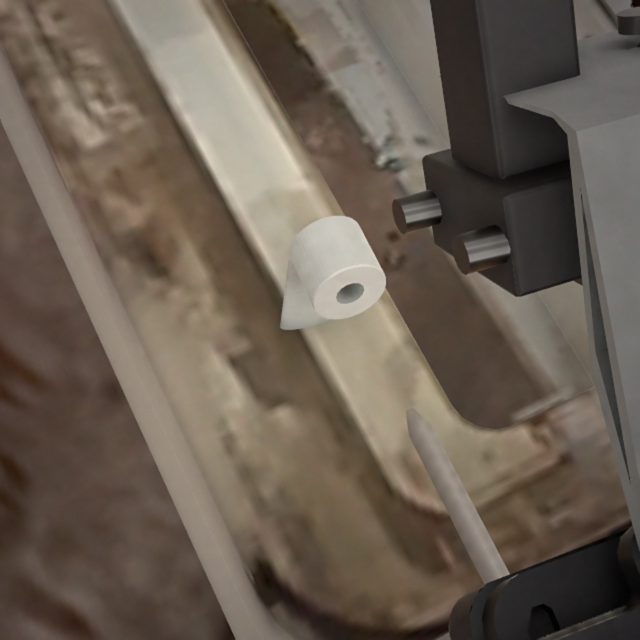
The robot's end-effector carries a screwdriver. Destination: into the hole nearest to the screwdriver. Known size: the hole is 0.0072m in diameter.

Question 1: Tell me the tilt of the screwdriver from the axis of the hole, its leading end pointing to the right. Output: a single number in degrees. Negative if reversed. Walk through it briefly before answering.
Leading end at (408,408)
30 mm back along its center line: (469,526)
If it were straight, that would be at (466,526)
The difference has a component of 2.2 px to the right
At about 4.98 px/mm, that's 2.2 / 4.98 = 0.4 mm
Its tail end leans asin(0.4 / 30) = 1° that way, so its leading end points to the left
So: -1
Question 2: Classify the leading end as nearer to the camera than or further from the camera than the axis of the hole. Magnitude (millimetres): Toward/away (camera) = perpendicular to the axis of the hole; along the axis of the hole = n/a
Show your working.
Leading end at (408,408), hole at (350,293)
Gap along the axis ≈ 36.9 mm
Pushed straight in, it lands at (347,285)
Its miss has a component of 8.6 px nearer to the camera
Scale that way ≈ 2.49 px/mm
Offset = 8.6 / 2.49 = 3.5 mm
So: Nearer, 3.5 mm
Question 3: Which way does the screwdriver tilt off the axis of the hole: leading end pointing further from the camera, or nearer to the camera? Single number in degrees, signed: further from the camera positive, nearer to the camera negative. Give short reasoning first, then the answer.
Leading end at (408,408)
30 mm back along its center line: (469,526)
If it were straight, that would be at (466,526)
The difference has a component of 1.5 px further from the camera
At about 1.97 px/mm, that's 1.5 / 1.97 = 0.8 mm
Its tail end leans asin(0.8 / 30) = 2° that way, so its leading end points nearer to the camera
So: -2
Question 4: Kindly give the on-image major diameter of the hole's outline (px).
30 px
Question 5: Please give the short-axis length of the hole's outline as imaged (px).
18 px
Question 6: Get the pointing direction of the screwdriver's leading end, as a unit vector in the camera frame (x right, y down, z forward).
[-0.36, -0.75, 0.55]
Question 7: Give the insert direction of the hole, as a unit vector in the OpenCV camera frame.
[-0.34, -0.74, 0.57]
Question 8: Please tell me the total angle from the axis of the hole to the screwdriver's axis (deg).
2°
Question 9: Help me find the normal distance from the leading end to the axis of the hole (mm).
3.5 mm
